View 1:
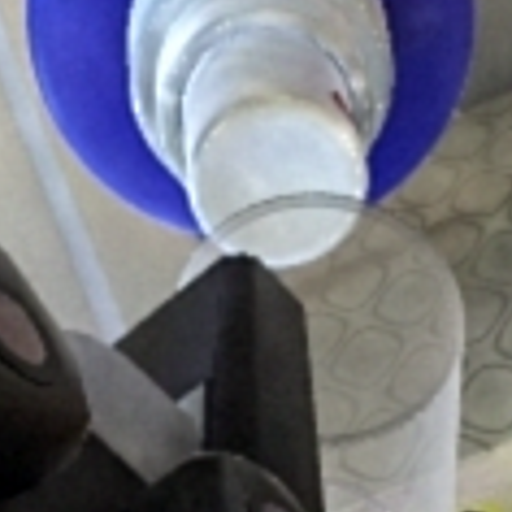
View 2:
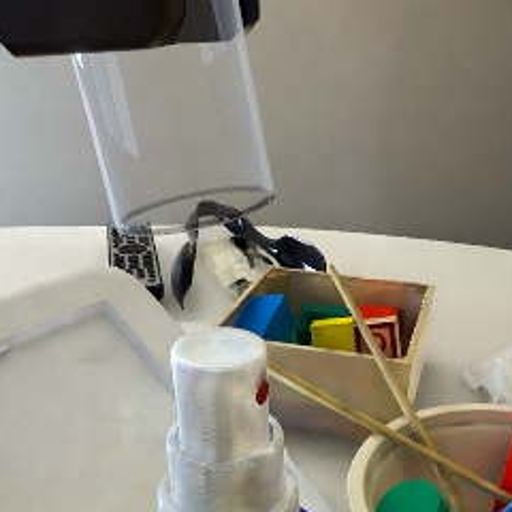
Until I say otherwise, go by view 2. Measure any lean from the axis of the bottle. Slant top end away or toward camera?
toward
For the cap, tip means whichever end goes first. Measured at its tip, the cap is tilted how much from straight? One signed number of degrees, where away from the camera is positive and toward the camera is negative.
-3°
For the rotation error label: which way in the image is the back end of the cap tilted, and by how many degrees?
Left, 9°
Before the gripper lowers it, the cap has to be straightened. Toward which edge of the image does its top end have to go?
Right
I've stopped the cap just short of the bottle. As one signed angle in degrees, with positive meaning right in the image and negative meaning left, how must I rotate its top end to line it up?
9°
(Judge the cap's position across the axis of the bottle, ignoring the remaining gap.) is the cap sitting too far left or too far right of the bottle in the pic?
too far left
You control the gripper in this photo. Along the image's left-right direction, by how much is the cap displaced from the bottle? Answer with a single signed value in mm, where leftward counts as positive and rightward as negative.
+2.4 mm
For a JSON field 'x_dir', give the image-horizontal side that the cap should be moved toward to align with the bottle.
right
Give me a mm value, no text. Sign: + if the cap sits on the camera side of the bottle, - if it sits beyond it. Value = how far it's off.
3.4
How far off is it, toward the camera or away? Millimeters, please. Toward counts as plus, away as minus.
+3.4 mm
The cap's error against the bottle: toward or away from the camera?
Toward
